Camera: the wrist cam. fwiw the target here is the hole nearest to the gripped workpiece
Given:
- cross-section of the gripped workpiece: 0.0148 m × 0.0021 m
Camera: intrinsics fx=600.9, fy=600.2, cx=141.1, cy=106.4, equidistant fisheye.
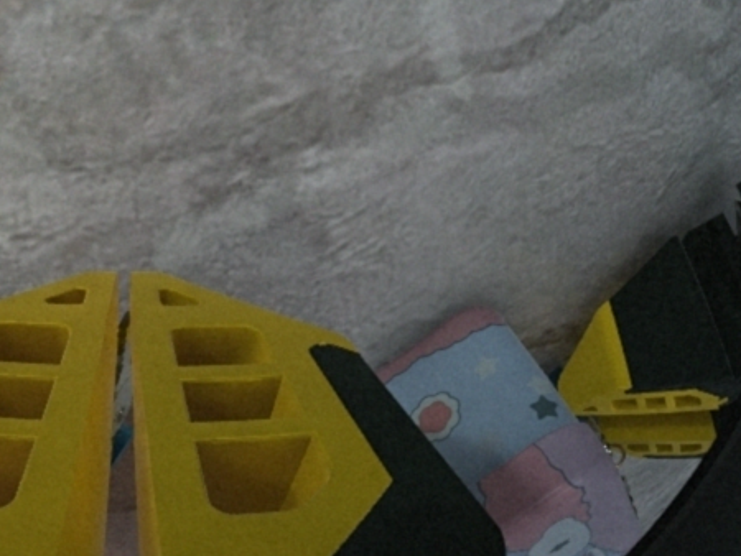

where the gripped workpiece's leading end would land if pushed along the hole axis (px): [106, 466]
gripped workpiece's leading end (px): [113, 428]
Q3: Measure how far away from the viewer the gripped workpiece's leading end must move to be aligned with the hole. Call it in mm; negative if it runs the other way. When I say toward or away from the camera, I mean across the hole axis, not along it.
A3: 3.0
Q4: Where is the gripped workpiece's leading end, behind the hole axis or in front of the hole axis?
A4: in front
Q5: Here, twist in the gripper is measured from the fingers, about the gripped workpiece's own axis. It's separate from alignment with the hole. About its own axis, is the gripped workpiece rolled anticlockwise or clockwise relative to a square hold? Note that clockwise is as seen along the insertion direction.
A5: clockwise
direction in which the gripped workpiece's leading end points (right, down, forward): [-0.11, 0.92, 0.37]
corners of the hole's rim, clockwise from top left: [116, 428], [132, 434], [98, 485], [81, 477]
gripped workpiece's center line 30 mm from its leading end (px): [128, 320]
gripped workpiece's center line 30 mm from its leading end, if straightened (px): [131, 318]
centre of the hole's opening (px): [107, 455]
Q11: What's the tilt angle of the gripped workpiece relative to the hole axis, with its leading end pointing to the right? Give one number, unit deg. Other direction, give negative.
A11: 1
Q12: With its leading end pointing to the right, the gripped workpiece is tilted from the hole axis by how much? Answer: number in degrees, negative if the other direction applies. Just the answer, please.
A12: 1
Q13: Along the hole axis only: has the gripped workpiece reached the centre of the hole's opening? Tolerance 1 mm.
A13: no
